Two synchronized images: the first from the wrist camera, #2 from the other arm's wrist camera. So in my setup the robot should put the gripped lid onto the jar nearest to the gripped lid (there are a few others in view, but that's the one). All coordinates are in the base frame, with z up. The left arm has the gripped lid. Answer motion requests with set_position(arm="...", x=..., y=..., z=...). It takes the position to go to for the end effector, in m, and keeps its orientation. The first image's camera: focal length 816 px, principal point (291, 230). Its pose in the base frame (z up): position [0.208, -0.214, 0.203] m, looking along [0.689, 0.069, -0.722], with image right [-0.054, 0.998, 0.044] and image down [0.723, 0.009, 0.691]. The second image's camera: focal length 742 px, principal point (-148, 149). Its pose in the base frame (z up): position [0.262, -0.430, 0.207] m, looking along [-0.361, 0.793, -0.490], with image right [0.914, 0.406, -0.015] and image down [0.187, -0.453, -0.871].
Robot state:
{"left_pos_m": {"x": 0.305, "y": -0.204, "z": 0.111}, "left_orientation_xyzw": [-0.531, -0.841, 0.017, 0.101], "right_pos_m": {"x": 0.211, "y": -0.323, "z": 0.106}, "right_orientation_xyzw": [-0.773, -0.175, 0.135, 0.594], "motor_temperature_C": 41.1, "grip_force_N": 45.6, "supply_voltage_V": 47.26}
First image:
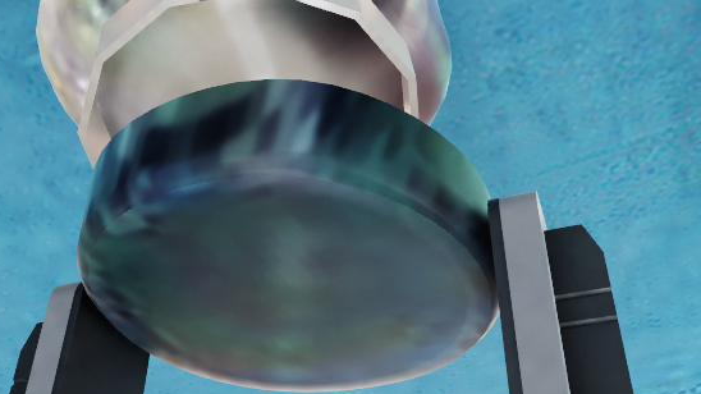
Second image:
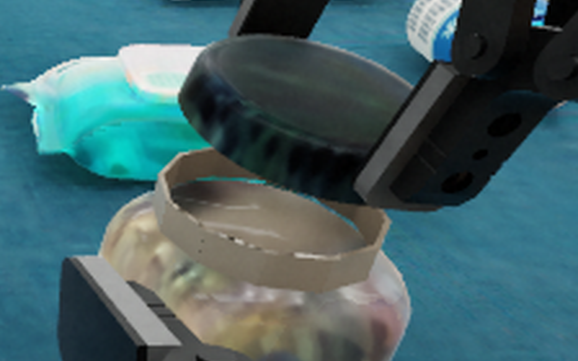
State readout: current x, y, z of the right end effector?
{"x": 0.211, "y": -0.323, "z": 0.106}

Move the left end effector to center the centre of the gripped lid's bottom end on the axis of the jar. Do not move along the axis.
set_position(arm="left", x=0.302, y=-0.211, z=0.111)
